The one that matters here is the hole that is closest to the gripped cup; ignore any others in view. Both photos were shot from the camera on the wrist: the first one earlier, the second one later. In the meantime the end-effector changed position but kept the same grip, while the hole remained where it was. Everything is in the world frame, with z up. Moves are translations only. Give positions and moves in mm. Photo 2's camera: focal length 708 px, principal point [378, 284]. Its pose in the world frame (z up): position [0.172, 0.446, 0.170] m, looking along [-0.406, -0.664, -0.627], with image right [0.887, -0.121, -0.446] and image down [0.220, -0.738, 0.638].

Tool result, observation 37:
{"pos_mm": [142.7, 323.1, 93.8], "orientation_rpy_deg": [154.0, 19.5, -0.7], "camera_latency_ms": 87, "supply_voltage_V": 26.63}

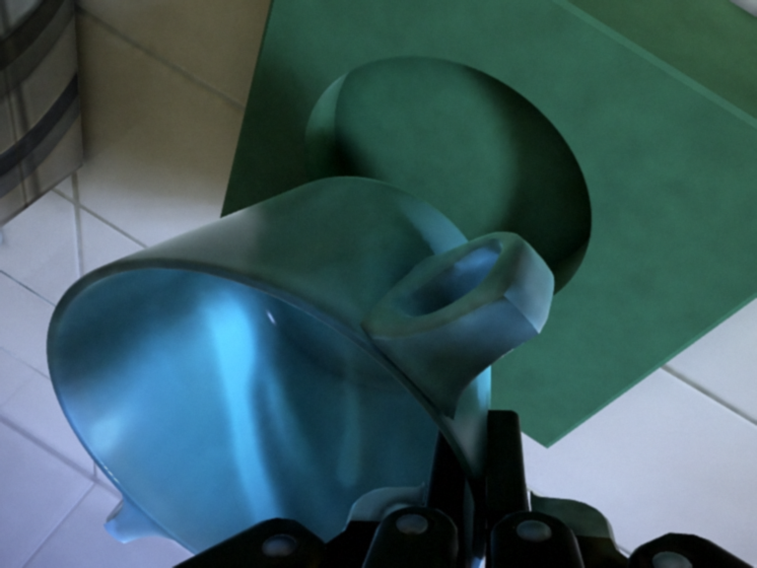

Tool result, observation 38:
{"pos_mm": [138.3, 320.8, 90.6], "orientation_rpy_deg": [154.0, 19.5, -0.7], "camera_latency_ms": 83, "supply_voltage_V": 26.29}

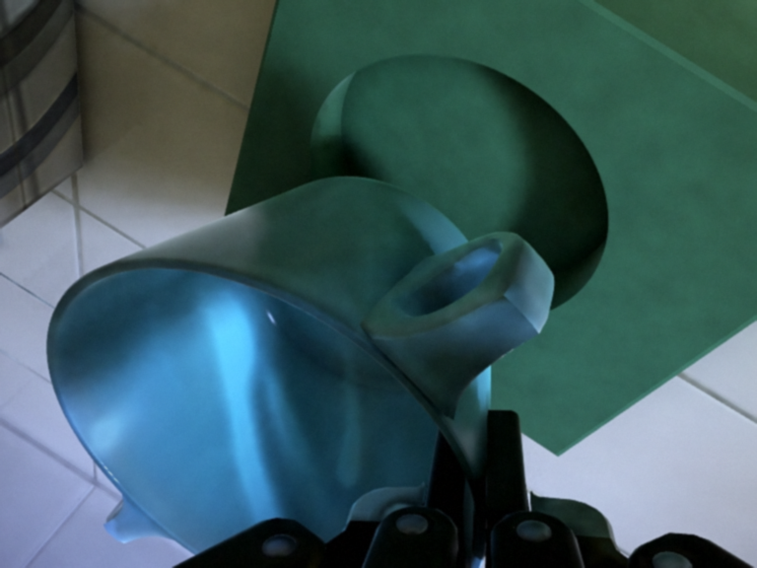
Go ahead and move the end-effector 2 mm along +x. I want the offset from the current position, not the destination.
[2.0, 0.0, 0.0]

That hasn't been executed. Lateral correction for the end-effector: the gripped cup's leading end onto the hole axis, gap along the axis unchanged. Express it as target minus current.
[18.8, 23.4, 0.0]
